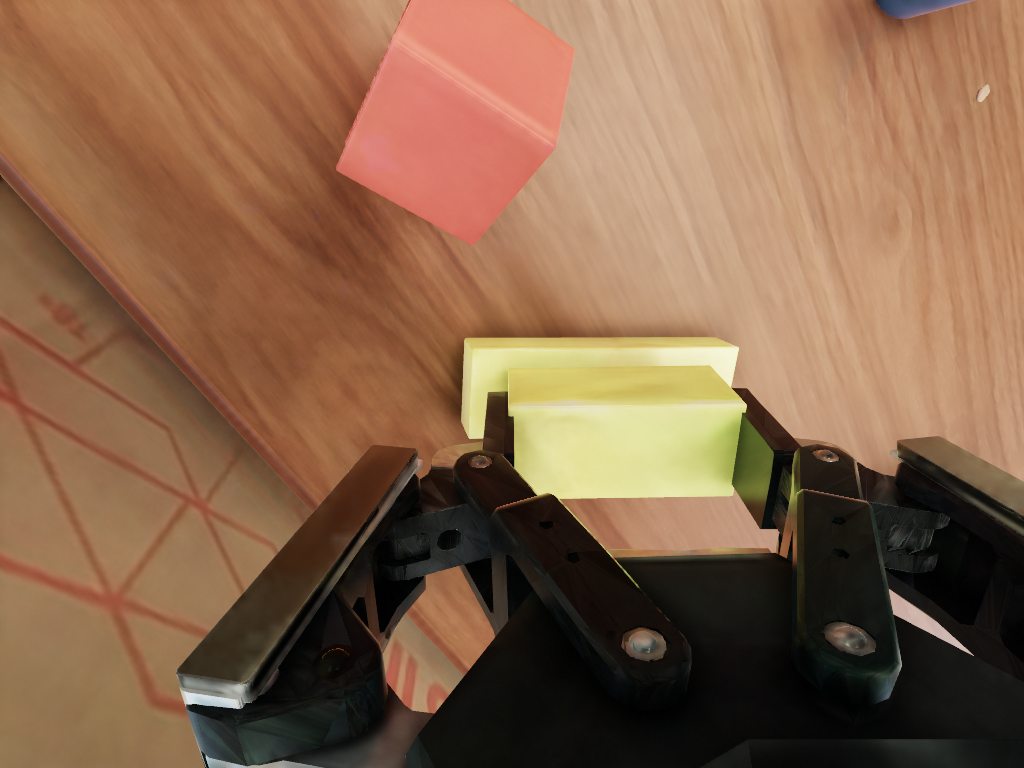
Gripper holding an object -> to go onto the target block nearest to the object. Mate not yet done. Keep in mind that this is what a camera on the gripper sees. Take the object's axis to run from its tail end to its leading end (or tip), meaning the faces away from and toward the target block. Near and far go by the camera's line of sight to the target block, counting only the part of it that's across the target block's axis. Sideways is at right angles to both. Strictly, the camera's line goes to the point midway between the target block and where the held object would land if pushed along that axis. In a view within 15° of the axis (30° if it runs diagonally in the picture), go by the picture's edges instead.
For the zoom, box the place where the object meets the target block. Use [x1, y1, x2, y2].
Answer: [320, 190, 810, 680]
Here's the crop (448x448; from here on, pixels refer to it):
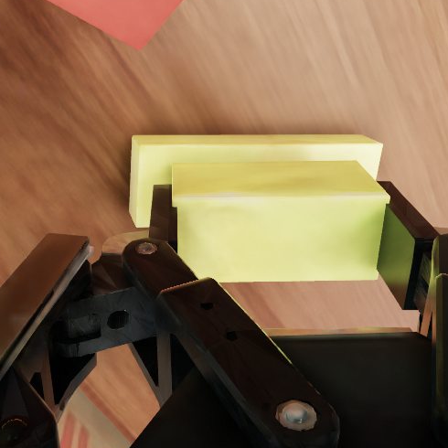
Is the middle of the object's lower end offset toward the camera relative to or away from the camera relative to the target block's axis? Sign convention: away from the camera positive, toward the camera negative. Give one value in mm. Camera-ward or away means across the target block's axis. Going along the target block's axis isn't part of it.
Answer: -1.8
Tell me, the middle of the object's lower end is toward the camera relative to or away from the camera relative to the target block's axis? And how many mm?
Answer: toward, 1.8 mm
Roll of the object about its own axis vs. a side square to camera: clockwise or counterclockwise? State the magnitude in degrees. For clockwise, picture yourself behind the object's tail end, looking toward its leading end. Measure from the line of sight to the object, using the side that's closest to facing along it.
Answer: clockwise, 20°
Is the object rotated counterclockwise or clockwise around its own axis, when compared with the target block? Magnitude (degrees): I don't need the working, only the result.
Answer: counterclockwise, 5°
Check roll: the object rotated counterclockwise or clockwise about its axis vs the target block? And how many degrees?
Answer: counterclockwise, 5°
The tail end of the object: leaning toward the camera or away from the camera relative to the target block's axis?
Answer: toward
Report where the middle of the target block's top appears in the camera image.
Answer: (264, 184)
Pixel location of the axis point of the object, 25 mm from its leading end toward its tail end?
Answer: (275, 235)
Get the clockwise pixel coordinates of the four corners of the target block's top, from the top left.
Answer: (138, 144), (384, 143), (369, 218), (135, 229)
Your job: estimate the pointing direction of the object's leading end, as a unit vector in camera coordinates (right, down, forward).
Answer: [0.00, -0.39, 0.92]
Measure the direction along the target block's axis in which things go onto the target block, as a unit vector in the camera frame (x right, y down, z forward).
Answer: [-0.24, -0.34, 0.91]
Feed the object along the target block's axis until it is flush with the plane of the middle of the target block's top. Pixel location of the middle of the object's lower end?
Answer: (253, 189)
